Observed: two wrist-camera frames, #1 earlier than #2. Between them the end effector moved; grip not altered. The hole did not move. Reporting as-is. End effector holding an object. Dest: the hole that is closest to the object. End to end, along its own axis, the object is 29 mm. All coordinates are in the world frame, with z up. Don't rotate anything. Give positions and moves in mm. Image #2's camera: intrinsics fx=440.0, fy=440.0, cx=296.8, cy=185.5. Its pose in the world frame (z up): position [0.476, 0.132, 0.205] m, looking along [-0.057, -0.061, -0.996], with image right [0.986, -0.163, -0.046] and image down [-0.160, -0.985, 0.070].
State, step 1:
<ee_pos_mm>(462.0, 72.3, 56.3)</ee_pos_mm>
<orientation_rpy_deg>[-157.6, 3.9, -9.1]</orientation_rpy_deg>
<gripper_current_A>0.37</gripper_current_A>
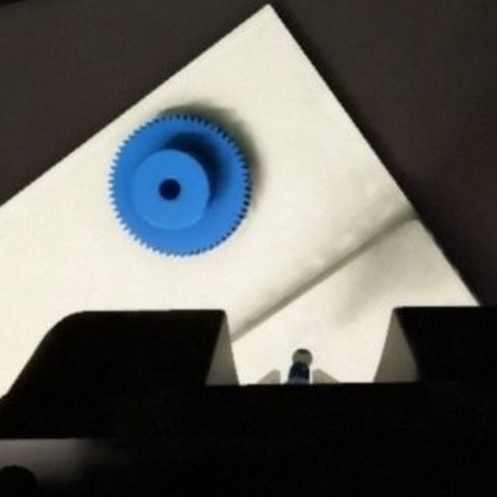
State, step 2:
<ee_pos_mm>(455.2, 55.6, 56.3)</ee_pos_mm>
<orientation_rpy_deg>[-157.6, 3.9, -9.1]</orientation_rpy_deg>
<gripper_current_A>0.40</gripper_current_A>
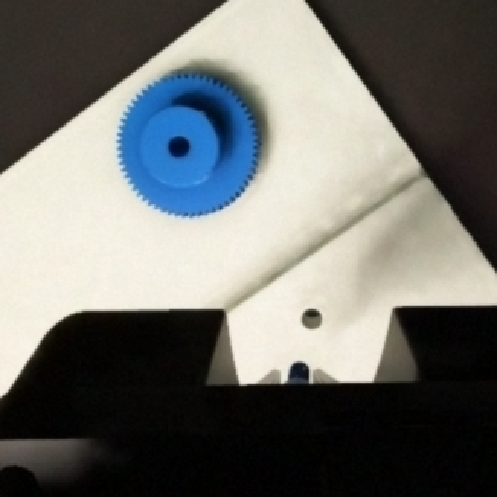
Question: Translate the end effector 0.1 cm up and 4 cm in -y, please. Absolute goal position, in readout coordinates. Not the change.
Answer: (455.2, 15.6, 57.3)
